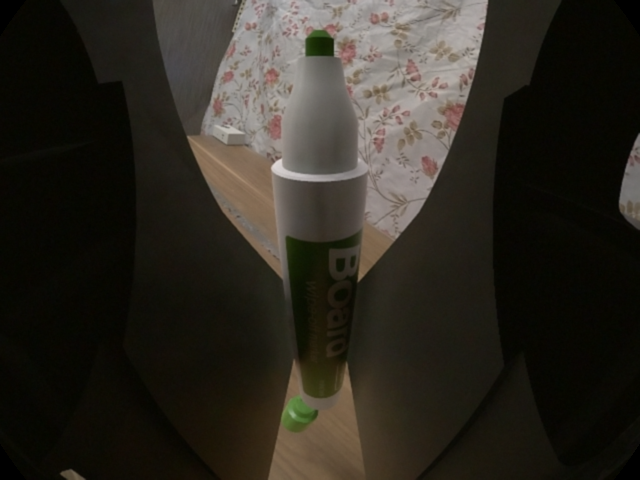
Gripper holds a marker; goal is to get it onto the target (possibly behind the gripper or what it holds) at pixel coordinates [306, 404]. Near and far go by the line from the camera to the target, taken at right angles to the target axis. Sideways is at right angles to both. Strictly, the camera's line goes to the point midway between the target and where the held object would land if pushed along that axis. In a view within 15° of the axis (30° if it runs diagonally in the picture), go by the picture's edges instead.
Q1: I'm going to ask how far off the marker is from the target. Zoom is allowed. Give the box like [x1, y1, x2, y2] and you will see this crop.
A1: [260, 330, 380, 450]
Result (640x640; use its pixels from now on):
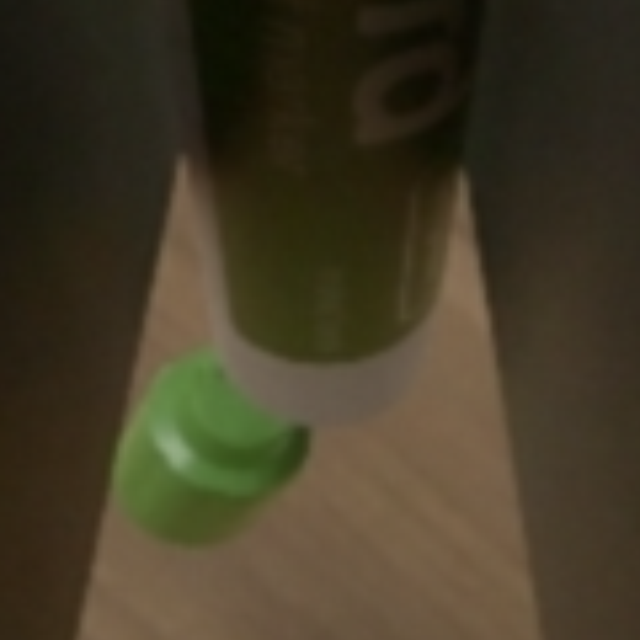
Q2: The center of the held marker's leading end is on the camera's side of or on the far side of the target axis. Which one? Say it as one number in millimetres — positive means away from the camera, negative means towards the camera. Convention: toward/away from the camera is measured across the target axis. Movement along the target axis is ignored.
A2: -2.5
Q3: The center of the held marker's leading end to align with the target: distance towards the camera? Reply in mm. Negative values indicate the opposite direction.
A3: -2.5
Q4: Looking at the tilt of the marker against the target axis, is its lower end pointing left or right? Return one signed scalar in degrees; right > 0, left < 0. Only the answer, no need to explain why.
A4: 13
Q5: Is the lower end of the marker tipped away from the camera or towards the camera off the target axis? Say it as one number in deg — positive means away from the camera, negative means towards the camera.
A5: 8
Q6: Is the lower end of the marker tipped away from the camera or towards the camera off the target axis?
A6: away
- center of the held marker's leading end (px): (324,333)
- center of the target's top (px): (248,397)
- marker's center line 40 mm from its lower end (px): (323,55)
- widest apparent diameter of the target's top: 113 px
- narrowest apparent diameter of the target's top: 97 px
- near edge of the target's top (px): (217,437)
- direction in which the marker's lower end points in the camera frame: [0.00, 0.84, 0.54]
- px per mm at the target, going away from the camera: 9.3
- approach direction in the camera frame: [-0.27, 0.81, 0.52]
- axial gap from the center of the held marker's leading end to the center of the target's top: 24.1 mm
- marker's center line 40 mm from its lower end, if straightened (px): (509,61)
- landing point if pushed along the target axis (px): (253,428)
